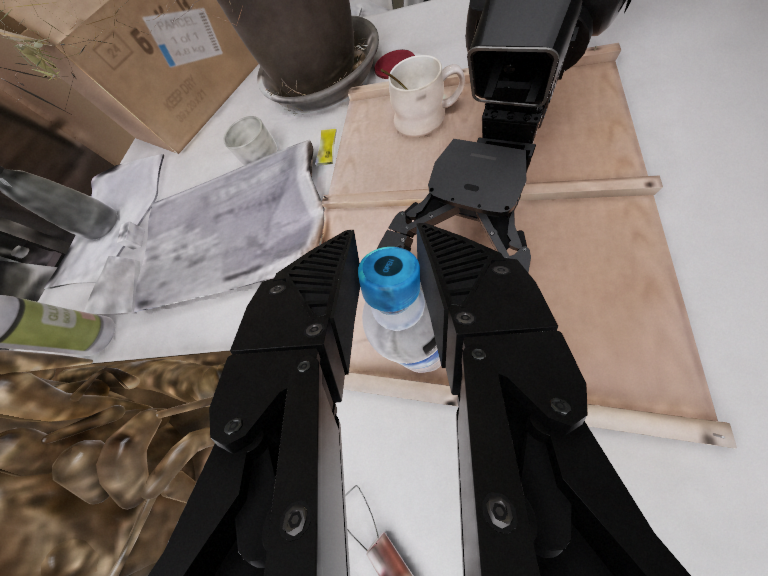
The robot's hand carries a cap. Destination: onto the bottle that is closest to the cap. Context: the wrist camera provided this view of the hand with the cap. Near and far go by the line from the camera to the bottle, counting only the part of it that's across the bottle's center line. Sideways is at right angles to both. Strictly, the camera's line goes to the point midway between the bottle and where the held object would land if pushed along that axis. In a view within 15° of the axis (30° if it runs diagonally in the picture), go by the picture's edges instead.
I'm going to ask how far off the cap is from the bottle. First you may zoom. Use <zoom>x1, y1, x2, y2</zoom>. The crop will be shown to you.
<zoom>340, 240, 440, 340</zoom>
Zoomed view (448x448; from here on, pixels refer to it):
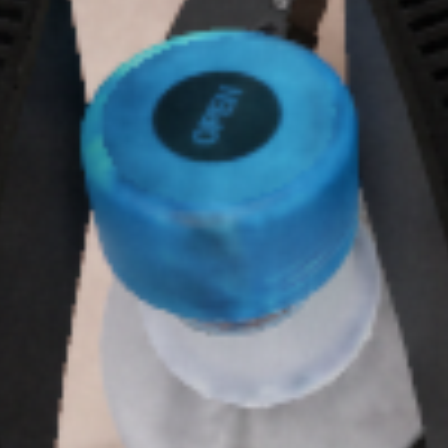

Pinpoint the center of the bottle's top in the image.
(236, 246)

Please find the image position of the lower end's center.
(227, 217)

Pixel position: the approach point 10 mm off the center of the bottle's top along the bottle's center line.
(220, 218)

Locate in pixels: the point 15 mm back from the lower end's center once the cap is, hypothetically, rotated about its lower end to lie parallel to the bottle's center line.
(200, 167)

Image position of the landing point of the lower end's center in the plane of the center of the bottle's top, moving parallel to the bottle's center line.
(240, 240)

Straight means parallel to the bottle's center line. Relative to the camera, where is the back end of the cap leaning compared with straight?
Away from the camera

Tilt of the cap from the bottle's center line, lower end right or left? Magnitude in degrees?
Left, 15 degrees

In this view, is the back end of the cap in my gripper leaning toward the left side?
No

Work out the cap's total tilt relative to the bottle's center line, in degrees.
21 degrees
